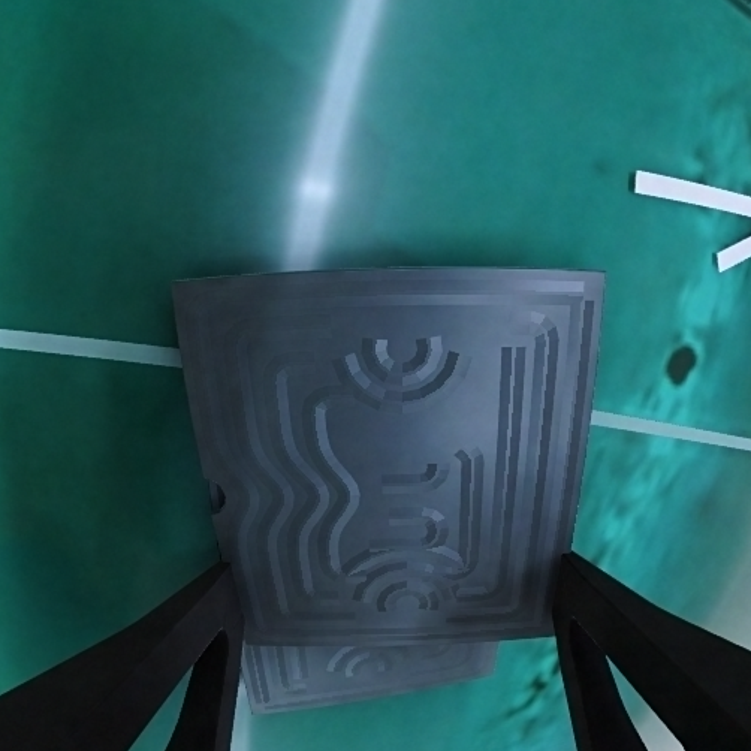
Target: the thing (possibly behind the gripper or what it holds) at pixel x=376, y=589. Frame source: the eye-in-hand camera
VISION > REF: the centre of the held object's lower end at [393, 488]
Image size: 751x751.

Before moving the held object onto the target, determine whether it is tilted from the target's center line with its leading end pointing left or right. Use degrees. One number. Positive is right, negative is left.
14

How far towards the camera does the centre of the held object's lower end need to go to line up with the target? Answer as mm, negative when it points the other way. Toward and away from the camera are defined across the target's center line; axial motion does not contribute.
-33.2

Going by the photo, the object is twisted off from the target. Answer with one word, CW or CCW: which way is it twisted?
CCW

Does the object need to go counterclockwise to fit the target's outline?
No

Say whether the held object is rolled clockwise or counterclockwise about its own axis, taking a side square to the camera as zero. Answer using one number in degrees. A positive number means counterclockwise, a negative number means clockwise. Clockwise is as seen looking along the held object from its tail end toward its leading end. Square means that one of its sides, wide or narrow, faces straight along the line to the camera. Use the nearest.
1
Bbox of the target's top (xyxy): [200, 419, 535, 717]
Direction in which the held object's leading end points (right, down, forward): [-0.05, -0.45, 0.89]
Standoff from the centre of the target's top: 14.4 mm
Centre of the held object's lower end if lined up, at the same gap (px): [391, 630]
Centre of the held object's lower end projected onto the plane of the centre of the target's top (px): [376, 454]
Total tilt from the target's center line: 14°
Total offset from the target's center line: 35.0 mm
